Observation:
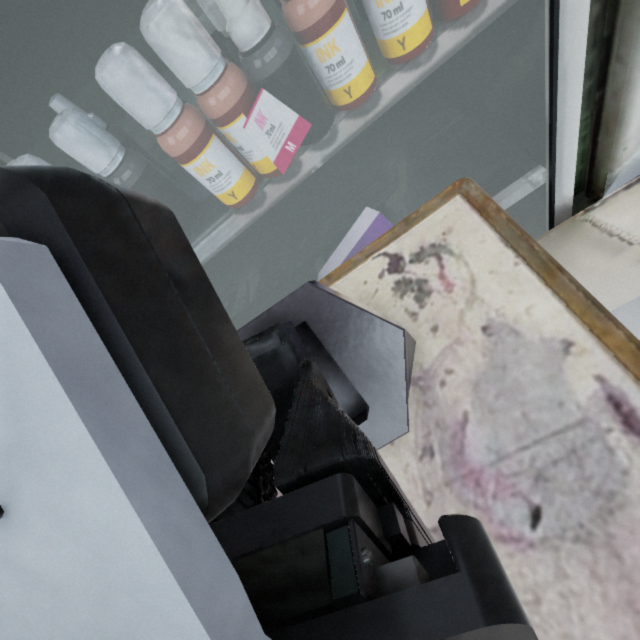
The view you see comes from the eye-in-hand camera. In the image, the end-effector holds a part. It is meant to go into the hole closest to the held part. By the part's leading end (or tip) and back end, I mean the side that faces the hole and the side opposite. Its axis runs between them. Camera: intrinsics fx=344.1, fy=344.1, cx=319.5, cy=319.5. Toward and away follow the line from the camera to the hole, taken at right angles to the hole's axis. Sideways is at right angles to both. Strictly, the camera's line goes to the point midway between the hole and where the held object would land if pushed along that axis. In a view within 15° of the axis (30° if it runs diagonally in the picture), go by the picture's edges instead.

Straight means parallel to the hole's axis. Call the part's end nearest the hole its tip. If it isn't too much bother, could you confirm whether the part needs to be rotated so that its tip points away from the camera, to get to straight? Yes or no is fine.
No
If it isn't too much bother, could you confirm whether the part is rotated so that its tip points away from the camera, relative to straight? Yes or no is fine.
Yes
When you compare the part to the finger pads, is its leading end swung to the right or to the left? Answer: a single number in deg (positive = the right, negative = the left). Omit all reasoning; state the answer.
0
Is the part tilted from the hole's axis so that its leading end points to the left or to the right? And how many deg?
Right, 5 deg
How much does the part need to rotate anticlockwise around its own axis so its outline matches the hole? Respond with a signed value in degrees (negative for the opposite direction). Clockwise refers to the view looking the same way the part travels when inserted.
8
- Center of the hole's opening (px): (315,385)
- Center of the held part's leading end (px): (292,386)
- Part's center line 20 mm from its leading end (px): (281,399)
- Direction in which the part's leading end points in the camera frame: [0.16, -0.06, 0.99]
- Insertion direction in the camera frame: [0.10, -0.14, 0.99]
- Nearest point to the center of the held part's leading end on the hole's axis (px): (313,391)
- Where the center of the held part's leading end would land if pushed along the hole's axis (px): (295,381)
